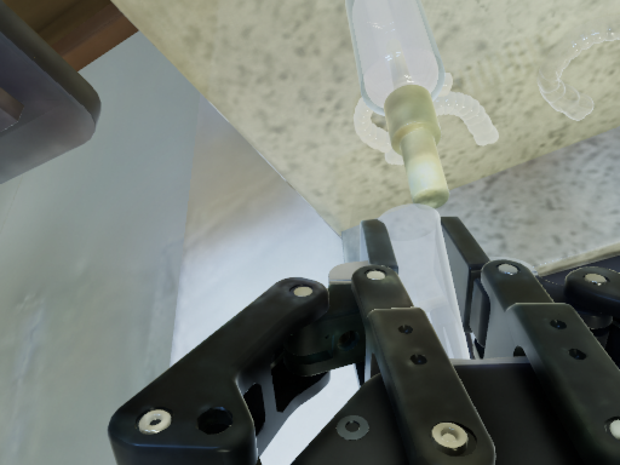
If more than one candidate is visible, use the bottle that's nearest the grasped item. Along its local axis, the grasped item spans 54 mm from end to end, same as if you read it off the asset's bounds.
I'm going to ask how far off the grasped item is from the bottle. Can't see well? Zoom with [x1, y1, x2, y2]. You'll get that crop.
[310, 160, 510, 360]
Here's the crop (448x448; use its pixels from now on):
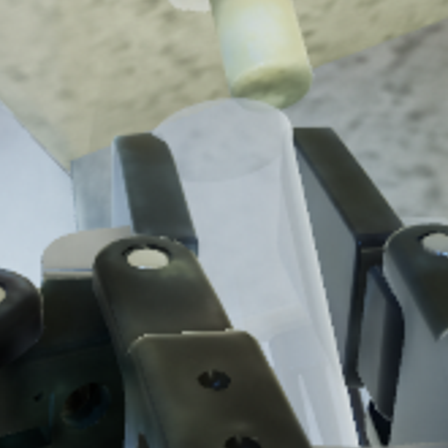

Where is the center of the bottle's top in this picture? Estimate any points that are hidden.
(272, 91)

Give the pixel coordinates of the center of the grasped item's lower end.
(218, 142)

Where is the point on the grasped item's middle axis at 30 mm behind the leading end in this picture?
(251, 324)

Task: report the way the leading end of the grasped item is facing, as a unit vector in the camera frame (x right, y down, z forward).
[-0.03, -0.82, 0.58]

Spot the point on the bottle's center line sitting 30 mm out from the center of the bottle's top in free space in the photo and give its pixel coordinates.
(316, 267)

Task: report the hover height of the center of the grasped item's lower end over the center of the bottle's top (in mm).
4 mm

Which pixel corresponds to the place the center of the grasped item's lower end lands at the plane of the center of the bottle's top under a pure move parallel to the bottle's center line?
(214, 119)

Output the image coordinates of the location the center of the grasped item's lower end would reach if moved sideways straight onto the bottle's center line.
(278, 114)

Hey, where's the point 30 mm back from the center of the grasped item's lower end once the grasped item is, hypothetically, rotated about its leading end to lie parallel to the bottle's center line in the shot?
(255, 322)

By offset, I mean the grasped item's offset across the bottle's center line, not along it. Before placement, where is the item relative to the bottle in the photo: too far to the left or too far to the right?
It's too far to the left.

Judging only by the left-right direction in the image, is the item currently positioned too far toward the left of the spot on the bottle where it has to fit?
Yes

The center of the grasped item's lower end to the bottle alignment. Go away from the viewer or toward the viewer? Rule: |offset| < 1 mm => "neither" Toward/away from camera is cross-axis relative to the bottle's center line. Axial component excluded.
toward

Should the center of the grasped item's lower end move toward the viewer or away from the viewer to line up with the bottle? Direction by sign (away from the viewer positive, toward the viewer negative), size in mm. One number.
-4

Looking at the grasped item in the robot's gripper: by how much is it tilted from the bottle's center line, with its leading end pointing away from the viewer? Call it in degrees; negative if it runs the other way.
-1
